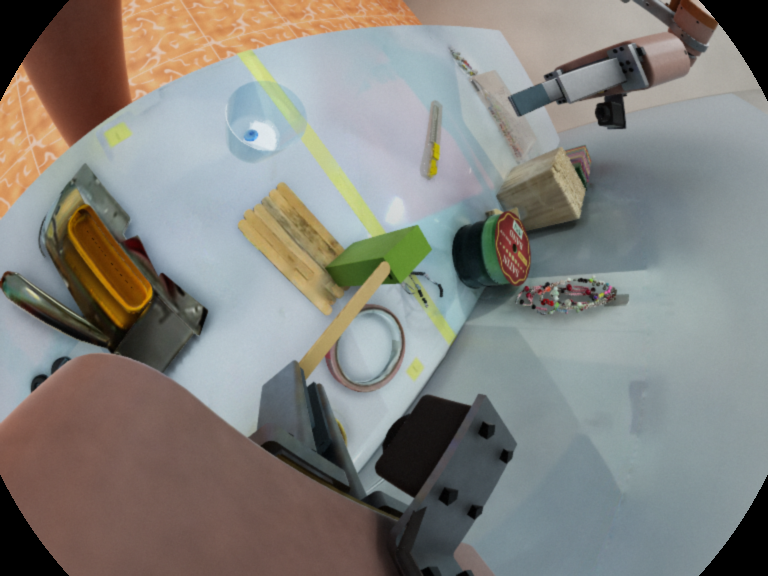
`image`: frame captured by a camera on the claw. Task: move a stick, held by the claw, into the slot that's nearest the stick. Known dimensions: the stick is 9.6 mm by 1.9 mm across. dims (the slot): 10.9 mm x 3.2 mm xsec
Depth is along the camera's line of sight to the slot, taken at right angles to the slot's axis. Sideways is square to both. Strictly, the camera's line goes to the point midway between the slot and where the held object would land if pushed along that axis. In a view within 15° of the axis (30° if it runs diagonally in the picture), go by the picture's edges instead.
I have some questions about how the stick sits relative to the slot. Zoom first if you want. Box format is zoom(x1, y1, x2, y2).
zoom(330, 240, 430, 340)
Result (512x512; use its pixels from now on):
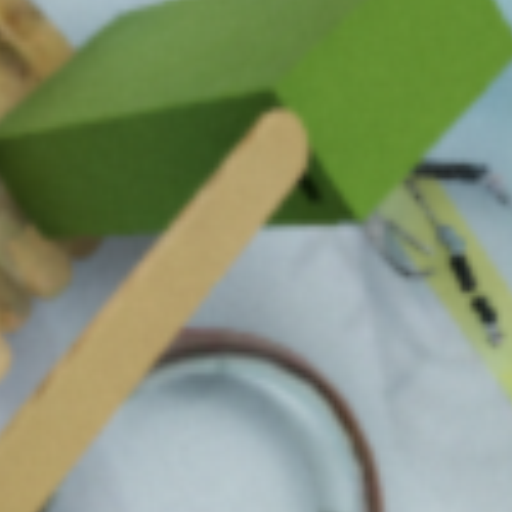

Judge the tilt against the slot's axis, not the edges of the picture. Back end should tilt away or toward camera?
away

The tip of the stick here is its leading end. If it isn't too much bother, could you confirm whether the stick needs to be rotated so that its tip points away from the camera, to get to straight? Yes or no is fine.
No

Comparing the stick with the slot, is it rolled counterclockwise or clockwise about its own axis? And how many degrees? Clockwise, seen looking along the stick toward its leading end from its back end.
Can't tell exactly from this view: probably between 27 deg clockwise and 5 deg counterclockwise. I'd look again from closer, or from another side.

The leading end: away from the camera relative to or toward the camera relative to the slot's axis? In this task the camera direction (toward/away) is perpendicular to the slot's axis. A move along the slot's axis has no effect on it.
toward

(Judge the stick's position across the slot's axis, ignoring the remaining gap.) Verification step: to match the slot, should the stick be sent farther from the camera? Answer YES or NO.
YES

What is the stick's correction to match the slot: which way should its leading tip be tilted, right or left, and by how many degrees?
Right, 5 degrees

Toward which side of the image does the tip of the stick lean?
Left
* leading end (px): (298,126)
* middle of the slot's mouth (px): (297,170)
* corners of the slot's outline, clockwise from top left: (268,137), (282,135), (326,202), (311,203)
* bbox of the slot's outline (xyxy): [268, 135, 326, 203]
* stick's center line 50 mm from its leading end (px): (63,417)
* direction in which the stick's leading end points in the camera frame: [0.51, -0.67, 0.54]

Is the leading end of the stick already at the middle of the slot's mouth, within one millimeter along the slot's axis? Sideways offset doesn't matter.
yes
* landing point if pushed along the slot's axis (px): (301,123)
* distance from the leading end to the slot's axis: 9.6 mm
